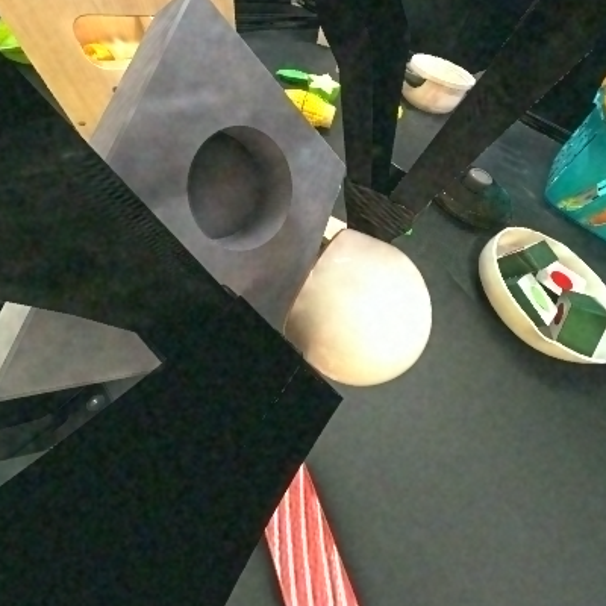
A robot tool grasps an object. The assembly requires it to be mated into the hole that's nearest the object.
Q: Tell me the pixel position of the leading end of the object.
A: [318, 281]

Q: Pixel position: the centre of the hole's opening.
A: [250, 191]

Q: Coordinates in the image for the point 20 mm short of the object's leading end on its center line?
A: [380, 318]

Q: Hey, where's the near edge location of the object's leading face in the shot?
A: [294, 293]

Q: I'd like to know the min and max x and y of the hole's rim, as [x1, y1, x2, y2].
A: [187, 125, 292, 250]

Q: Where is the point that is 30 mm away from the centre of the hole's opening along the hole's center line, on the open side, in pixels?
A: [322, 201]

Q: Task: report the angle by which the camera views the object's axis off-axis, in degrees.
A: 79

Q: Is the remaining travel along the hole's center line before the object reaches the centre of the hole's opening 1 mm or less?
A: no

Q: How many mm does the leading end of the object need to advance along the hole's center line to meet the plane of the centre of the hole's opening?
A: 28.5 mm

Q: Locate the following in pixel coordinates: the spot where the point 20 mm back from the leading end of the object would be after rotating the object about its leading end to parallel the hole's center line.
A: [382, 306]

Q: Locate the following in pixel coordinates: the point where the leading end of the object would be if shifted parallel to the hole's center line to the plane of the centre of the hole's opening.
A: [256, 257]

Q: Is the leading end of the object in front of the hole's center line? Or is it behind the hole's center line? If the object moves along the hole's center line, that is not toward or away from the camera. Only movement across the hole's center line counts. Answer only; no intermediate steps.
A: behind

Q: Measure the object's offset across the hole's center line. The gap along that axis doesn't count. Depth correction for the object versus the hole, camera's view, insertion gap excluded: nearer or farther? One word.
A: nearer

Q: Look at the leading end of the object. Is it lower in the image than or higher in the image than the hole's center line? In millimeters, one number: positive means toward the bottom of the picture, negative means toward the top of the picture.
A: 21.7

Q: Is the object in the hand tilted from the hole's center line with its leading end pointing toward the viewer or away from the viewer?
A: toward

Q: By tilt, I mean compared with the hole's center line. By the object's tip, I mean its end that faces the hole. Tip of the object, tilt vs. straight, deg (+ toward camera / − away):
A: 19°
